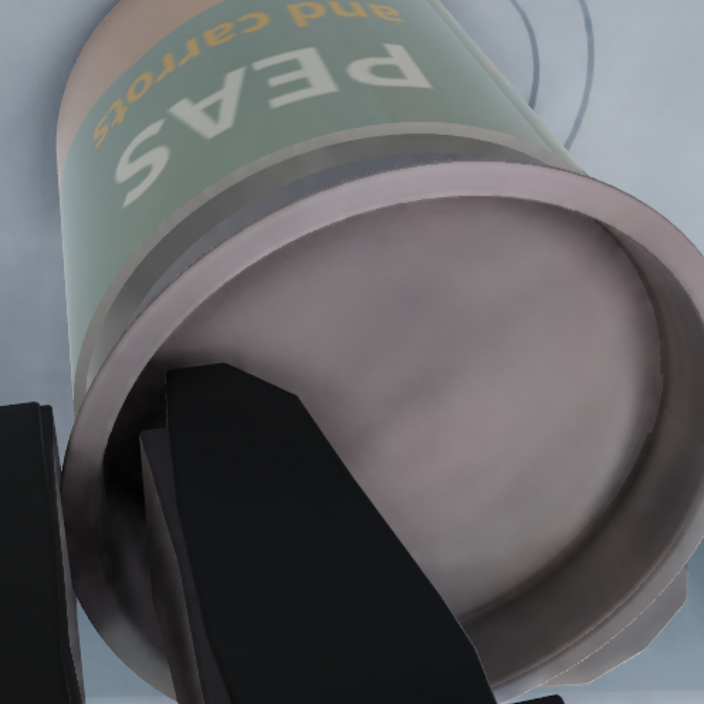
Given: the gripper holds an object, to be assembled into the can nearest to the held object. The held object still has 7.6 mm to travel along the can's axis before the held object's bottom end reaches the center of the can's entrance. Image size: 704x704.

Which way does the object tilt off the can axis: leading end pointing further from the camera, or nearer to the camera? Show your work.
Leading end at x=390, y=425
10 mm back along its center line: x=421, y=487
If it were straight, that would be at x=420, y=497
The difference has a component of 8.0 px nearer to the camera
At about 6.97 px/mm, that's 8.0 / 6.97 = 1.1 mm
Its tail end leans asin(1.1 / 10) = 6° that way, so its leading end points further from the camera
=> Further
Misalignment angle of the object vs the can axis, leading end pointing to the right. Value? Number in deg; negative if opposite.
-3
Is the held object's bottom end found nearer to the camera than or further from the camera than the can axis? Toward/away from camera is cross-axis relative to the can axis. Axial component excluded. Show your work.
Leading end at x=390, y=425, can at x=370, y=383
Gap along the axis ≈ 7.6 mm
Pushed straight in, it lands at x=370, y=377
Its miss has a component of 6.3 px nearer to the camera
Scale that way ≈ 6.73 px/mm
Offset = 6.3 / 6.73 = 0.9 mm
=> Nearer
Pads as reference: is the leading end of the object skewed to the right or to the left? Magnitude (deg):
Right, 1°
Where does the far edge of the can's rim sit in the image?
x=437, y=547
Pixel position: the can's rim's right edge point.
x=633, y=277
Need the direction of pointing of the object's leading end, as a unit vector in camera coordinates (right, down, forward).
[-0.22, -0.46, 0.86]
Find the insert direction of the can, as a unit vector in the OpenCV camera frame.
[-0.21, -0.56, 0.80]
